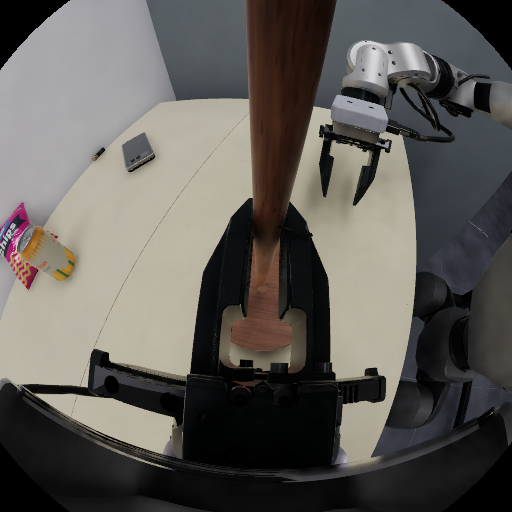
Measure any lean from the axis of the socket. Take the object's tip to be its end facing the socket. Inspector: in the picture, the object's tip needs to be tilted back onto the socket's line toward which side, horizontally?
Right
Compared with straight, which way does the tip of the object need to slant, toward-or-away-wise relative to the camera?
Toward the camera
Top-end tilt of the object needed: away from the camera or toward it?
The top end needs tilting 13° away from the camera.
